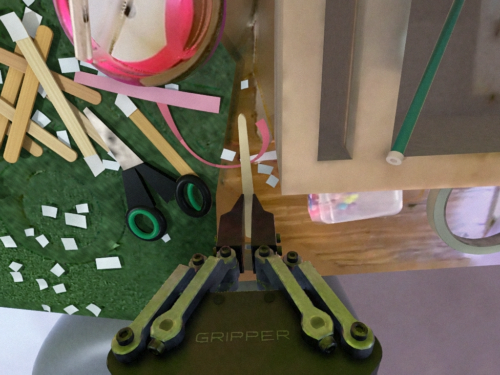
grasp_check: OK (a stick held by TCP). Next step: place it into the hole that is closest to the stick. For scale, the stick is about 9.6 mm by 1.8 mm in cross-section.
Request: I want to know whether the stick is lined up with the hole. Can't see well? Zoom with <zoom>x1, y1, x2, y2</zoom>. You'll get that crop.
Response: <zoom>200, 190, 300, 290</zoom>
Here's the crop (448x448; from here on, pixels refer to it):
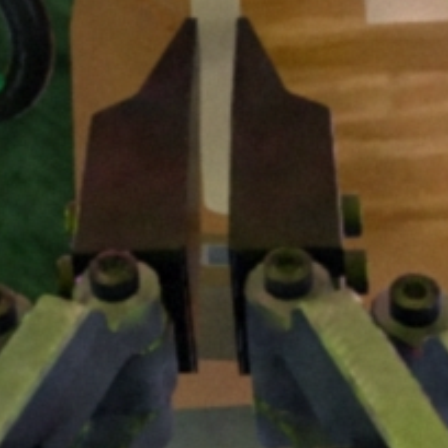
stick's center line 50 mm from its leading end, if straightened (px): (217, 43)
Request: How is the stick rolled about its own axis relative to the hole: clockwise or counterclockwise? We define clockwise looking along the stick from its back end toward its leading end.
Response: counterclockwise
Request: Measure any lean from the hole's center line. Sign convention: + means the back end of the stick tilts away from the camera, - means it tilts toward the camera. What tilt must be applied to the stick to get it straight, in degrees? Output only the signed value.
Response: -6
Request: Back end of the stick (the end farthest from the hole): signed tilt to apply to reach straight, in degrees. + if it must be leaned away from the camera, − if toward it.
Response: -6°
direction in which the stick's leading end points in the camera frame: [0.05, 0.70, 0.72]
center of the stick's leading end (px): (232, 210)
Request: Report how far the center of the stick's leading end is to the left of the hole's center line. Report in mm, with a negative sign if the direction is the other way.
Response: 0.0
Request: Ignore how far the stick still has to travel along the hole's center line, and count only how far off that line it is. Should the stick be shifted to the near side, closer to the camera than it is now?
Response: Yes
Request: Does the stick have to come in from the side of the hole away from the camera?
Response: Yes
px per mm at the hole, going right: 5.5
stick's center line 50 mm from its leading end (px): (216, 16)
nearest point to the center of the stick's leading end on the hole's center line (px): (234, 220)
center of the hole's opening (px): (237, 256)
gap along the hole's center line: 13.6 mm
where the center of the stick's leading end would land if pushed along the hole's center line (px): (236, 247)
